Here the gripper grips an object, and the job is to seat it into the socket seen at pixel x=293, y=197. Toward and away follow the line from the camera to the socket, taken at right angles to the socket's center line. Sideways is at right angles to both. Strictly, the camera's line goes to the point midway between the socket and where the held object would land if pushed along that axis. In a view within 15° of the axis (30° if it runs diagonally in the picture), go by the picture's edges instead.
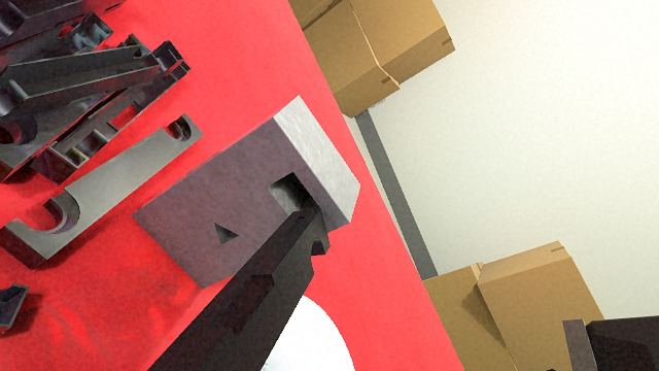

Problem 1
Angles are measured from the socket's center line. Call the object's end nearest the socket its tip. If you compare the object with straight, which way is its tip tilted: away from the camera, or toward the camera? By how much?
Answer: Away from the camera, 5 degrees
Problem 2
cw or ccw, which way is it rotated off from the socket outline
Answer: cw
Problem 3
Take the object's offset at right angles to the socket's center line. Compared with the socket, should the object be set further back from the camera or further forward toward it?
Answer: Further forward
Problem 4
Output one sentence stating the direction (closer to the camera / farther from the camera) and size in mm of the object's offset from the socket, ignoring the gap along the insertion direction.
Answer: The object is 13.0 mm farther from the camera.
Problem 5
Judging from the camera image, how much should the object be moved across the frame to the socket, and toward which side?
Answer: 21.5 mm toward the left
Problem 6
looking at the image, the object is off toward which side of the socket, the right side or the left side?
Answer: the right side
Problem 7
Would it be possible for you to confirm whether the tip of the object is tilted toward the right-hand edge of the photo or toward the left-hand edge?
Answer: It is tilted toward the right-hand edge.
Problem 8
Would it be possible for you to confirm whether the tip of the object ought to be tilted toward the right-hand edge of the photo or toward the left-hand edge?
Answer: It ought to be tilted toward the left-hand edge.
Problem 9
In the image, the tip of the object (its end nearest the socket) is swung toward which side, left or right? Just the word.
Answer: right
